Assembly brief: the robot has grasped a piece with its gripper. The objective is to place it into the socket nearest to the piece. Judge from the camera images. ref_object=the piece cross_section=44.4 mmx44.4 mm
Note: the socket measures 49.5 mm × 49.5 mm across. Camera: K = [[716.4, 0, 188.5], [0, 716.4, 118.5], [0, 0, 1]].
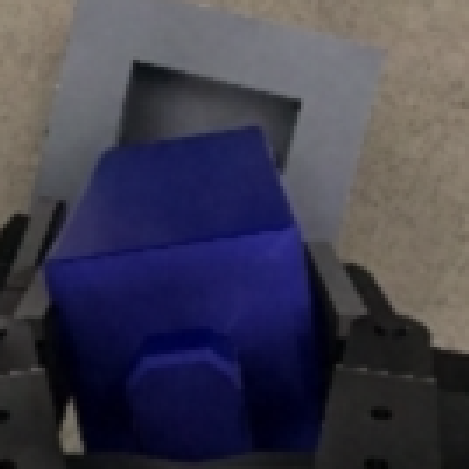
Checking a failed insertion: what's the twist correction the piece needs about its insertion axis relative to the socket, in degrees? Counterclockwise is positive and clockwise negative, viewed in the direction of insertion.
-23°
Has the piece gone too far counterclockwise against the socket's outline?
Yes
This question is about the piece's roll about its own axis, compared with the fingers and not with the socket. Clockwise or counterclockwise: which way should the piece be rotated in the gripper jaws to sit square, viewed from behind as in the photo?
Clockwise
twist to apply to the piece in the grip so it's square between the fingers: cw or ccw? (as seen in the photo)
cw
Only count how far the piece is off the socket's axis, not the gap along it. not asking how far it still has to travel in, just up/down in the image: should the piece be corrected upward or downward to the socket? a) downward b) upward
b
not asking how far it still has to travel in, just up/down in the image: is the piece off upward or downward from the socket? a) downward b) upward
a
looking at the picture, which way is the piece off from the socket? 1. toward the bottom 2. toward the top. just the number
1
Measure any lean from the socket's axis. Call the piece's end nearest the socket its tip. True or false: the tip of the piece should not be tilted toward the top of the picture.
True
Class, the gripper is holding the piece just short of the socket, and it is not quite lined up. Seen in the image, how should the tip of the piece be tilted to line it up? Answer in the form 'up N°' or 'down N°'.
down 8°
